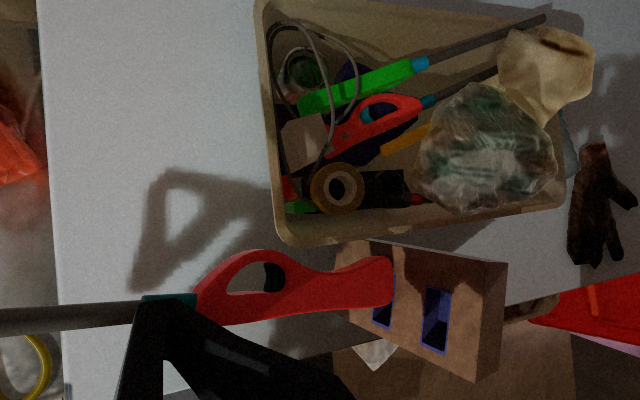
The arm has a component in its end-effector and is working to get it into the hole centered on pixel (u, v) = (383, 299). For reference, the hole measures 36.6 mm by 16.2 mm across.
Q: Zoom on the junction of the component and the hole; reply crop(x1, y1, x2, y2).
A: crop(250, 190, 460, 400)
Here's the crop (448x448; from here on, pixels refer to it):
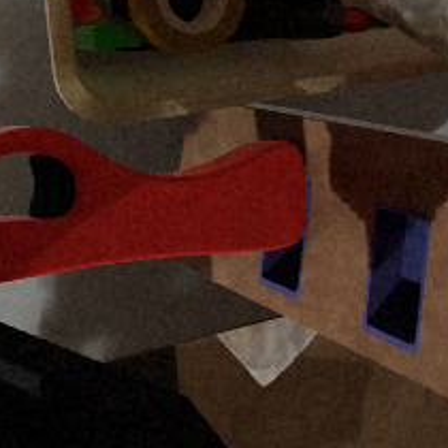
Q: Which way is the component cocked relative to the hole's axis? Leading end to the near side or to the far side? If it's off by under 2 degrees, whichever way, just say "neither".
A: neither
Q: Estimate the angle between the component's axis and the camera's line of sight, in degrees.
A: 36.8
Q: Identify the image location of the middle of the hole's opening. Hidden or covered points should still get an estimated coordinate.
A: [284, 233]
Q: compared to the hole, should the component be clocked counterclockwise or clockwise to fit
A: clockwise
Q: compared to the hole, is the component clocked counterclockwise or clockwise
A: counterclockwise
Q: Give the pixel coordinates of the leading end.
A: [291, 191]
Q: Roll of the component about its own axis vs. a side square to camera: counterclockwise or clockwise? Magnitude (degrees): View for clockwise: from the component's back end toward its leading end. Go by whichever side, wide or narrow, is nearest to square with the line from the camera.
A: 6.5 degrees clockwise
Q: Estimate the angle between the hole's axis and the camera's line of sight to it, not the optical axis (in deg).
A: 38.0
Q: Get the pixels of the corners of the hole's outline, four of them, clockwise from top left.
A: [273, 177], [309, 187], [297, 293], [261, 277]
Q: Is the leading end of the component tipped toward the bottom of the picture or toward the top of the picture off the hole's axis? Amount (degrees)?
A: 0.7 degrees up
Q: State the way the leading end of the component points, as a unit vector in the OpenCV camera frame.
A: [0.76, 0.14, 0.64]
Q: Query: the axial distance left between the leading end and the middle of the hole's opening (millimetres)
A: 0.2
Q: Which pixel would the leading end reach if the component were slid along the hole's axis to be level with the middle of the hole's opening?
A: [291, 191]
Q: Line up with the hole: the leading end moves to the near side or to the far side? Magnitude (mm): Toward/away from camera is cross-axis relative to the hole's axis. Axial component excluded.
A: 5.4 mm to the far side
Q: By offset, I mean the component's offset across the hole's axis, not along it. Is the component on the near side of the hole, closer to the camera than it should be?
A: Yes
